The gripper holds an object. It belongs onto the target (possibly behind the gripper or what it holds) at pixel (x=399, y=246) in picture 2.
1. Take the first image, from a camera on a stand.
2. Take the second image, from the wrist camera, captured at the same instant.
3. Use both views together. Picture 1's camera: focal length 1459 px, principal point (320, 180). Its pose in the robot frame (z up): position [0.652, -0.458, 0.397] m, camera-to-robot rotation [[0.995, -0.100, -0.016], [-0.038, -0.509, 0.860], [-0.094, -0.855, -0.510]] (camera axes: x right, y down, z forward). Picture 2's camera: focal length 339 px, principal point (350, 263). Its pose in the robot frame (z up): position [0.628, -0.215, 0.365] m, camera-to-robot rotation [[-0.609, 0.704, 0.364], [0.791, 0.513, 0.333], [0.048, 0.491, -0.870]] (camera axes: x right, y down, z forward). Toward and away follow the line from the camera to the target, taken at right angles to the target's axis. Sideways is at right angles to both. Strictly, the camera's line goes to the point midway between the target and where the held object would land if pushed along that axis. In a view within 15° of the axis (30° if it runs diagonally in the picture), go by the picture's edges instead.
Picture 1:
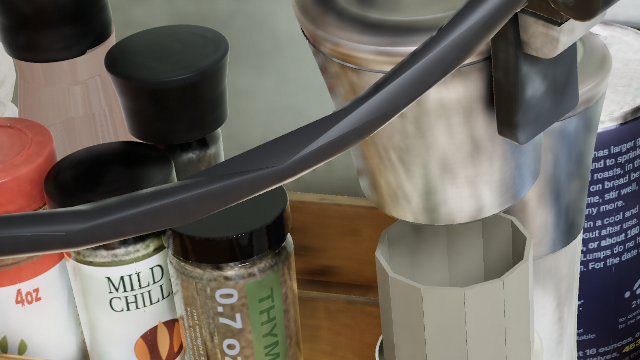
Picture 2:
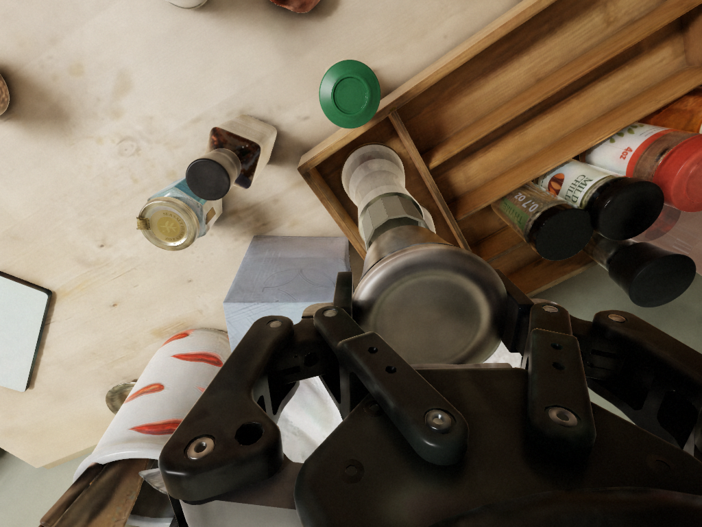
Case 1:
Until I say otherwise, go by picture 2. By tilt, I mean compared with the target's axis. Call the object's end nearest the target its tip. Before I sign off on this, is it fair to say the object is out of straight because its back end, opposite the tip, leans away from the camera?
No

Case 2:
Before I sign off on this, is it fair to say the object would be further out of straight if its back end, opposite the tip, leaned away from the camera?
No
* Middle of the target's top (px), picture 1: (453, 245)
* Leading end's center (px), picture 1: (450, 167)
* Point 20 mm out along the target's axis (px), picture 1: (450, 182)
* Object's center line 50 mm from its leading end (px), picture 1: (427, 7)
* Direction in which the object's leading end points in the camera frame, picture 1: [0.16, 0.78, 0.61]
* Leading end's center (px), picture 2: (406, 266)
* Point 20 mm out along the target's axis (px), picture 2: (405, 261)
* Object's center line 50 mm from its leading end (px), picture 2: (424, 309)
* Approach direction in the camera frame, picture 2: [-0.05, -0.49, 0.87]
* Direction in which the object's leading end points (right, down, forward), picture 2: [0.00, -0.37, 0.93]
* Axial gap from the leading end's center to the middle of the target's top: 25.0 mm
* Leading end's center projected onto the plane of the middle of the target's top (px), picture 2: (399, 246)
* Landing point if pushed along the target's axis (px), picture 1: (454, 246)
